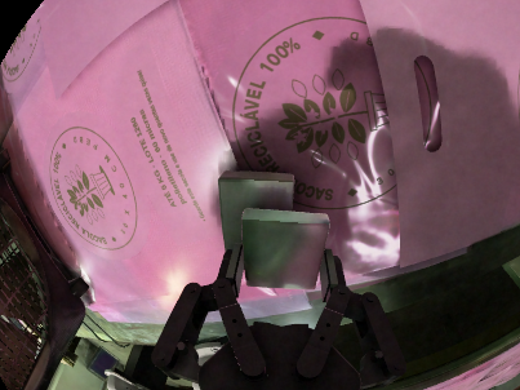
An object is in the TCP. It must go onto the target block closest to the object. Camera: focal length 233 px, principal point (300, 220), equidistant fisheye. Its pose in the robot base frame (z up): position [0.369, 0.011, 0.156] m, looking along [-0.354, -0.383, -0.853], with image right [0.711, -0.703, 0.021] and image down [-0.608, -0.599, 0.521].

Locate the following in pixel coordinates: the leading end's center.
(283, 247)
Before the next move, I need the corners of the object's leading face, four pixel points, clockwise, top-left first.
(243, 207), (328, 212), (314, 278), (247, 275)
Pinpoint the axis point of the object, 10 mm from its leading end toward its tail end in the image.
(282, 256)
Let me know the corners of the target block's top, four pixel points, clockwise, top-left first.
(216, 178), (294, 182), (287, 267), (225, 263)
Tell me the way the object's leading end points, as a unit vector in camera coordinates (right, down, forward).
[-0.03, -0.58, 0.81]
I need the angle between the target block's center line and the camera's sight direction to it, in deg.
34°
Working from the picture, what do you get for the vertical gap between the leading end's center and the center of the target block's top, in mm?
6 mm
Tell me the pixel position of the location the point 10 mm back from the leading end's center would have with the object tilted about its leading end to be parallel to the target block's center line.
(282, 255)
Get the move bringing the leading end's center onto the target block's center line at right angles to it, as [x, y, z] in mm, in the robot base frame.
[-4.5, 26.2, 0.0]
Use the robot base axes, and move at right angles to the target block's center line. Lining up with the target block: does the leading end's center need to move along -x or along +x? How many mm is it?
-x, 4 mm
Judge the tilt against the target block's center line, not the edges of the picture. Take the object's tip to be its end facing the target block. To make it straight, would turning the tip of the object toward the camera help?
No
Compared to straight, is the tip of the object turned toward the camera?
Yes
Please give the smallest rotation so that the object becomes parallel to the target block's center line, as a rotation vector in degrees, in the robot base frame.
[-4, 3, 0]
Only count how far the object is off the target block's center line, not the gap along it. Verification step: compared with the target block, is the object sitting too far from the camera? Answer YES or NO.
YES
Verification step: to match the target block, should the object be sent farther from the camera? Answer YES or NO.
NO
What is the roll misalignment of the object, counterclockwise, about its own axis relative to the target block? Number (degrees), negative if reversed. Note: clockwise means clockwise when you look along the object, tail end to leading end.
-1
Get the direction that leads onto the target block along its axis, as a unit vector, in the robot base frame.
[0.00, 0.00, -1.00]
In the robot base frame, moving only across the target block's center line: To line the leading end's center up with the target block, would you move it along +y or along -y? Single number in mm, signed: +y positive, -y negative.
+26
